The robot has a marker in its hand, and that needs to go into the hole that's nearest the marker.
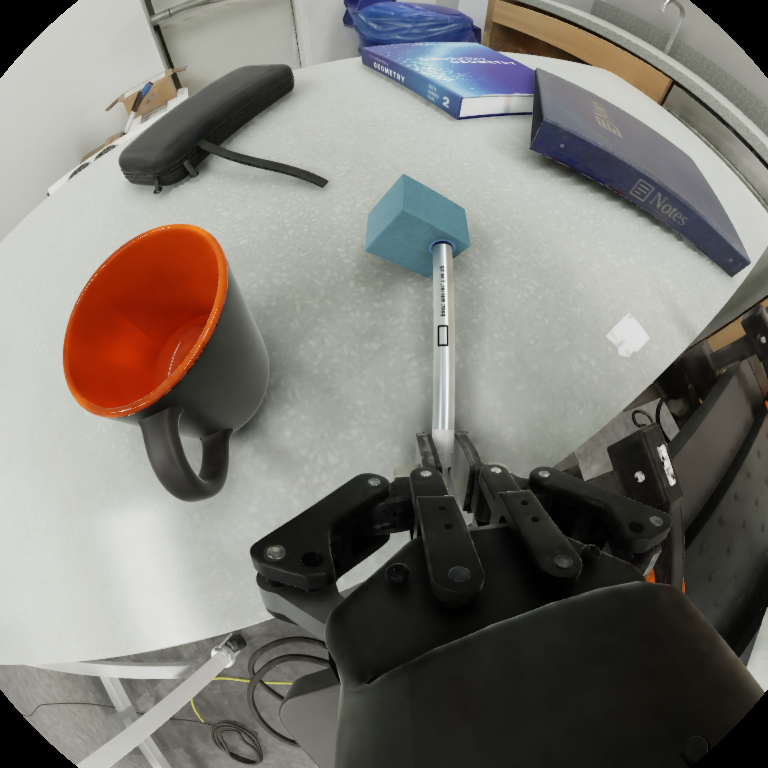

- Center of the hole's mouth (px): (442, 248)
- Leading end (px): (442, 247)
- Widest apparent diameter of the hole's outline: 22 px
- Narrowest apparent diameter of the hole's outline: 15 px
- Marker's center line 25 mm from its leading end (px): (443, 287)
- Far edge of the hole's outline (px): (442, 255)
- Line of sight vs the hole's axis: 48.2°
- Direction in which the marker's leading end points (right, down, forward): [0.03, -0.99, 0.15]
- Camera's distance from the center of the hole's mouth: 19.6 cm
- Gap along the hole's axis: 2 mm
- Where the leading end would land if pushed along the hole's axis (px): (442, 244)
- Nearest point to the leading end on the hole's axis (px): (442, 250)
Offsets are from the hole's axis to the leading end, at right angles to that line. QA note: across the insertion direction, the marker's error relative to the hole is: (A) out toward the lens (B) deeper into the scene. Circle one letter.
A
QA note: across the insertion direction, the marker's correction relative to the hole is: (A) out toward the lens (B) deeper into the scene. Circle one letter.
B
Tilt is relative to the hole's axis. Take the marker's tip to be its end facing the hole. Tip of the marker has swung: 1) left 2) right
2
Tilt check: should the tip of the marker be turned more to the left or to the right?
left
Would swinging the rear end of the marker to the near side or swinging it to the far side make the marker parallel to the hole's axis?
Near side
